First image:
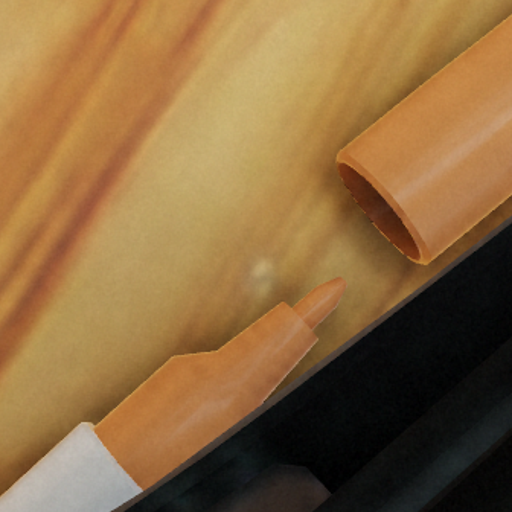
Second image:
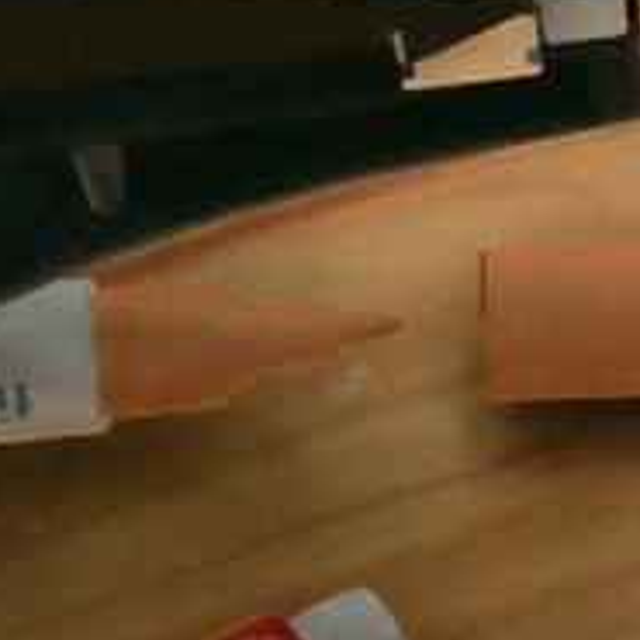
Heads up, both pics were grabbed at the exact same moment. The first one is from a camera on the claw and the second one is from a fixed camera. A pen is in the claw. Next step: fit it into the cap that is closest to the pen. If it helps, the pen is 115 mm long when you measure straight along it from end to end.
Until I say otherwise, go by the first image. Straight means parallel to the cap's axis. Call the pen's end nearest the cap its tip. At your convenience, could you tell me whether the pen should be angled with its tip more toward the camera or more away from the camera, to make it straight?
Away

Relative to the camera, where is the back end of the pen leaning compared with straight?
Away from the camera

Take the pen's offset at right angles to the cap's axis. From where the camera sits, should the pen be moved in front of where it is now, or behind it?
behind

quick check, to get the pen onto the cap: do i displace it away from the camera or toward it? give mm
away from the camera, 2 mm

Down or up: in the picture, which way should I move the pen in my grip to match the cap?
up

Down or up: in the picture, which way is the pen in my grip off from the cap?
down

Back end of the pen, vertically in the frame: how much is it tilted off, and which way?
3.3°, down

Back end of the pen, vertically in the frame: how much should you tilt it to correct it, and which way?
3.3°, up
